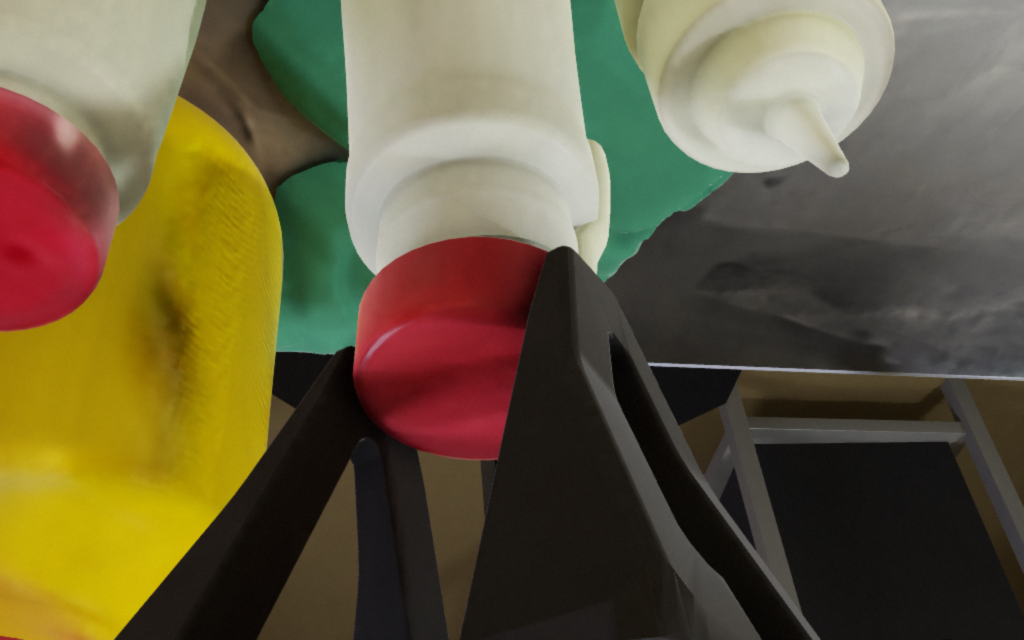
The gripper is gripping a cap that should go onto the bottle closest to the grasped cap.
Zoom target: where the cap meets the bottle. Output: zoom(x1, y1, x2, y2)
zoom(250, 60, 710, 520)
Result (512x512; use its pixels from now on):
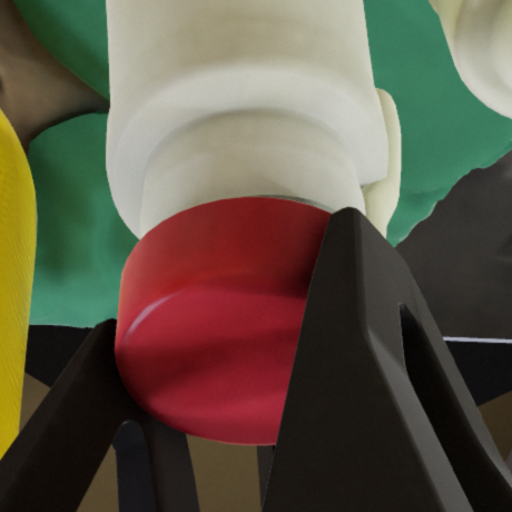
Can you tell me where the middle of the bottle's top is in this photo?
[262, 276]
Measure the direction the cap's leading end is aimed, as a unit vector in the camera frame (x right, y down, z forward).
[-0.01, -0.74, 0.68]
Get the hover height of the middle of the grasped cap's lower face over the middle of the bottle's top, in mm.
4.6 mm
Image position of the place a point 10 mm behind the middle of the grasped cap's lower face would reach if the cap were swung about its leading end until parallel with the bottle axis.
[260, 348]
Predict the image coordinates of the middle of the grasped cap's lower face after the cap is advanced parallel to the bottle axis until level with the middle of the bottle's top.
[254, 270]
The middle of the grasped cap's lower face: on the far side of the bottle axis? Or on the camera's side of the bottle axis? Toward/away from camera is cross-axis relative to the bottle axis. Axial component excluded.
camera's side
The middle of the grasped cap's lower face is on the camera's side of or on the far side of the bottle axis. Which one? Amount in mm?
camera's side, 1.4 mm
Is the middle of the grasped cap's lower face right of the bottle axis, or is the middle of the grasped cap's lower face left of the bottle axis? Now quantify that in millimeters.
left, 1.1 mm
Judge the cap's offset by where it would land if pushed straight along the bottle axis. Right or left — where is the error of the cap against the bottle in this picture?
Left
